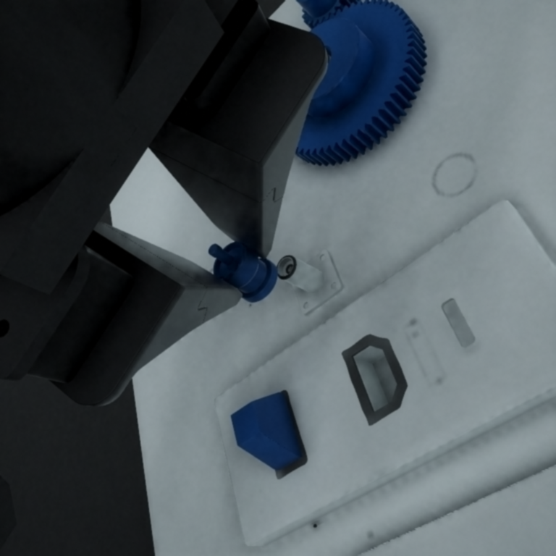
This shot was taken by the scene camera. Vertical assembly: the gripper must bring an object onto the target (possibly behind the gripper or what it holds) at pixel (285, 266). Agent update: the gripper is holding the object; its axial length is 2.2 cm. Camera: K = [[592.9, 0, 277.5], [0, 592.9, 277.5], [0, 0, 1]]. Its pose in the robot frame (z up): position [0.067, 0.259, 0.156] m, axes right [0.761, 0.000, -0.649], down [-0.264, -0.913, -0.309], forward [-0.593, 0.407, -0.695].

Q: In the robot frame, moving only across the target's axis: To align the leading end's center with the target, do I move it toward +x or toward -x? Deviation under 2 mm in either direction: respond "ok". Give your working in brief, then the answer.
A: Move toward the bottom of the picture ≈ -8.0 mm, along [-0.57, -0.82, 0.00]
Move away from the viewer ≈ -1.3 mm, along [-0.82, 0.57, 0.00]
x: -8.0 × -0.57 + -1.3 × -0.82 = 5.6 mm
Answer: +x
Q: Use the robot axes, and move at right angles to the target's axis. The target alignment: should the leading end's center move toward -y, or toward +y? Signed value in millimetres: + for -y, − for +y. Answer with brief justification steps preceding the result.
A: Move toward the bottom of the picture ≈ -8.0 mm, along [-0.57, -0.82, 0.00]
Move away from the viewer ≈ -1.3 mm, along [-0.82, 0.57, 0.00]
y: -8.0 × -0.82 + -1.3 × 0.57 = 5.8 mm
Answer: -5.8
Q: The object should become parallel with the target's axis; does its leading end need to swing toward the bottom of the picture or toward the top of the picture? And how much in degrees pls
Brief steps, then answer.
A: Leading end at x=260, y=282
20 mm back along its center line: x=217, y=252
If it were straight, that would be at x=215, y=261
The difference has a component of 9.7 px toward the top of the picture
At about 3.37 px/mm, that's 9.7 / 3.37 = 2.9 mm
Its rear end leans asin(2.9 / 20) = 8° that way, so its leading end points toward the bottom of the picture
Answer: 8 deg up
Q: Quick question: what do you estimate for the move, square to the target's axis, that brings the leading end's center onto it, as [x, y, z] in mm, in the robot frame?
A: [5.6, 5.8, 0.0]
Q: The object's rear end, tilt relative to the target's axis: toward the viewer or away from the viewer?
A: Away
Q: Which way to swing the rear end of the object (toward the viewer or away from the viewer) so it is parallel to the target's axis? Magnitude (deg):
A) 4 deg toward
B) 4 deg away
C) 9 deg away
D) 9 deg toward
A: A
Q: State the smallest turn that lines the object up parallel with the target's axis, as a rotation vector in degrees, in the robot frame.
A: [9, -1, 0]
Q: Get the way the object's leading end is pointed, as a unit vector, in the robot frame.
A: [-0.03, -0.16, -0.99]
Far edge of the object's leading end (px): x=248, y=276
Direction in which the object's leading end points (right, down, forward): [0.62, 0.46, 0.64]
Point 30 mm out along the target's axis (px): x=218, y=233
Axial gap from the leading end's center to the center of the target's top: 5.6 mm
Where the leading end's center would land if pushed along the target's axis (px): x=272, y=287
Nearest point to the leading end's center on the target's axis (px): x=274, y=261
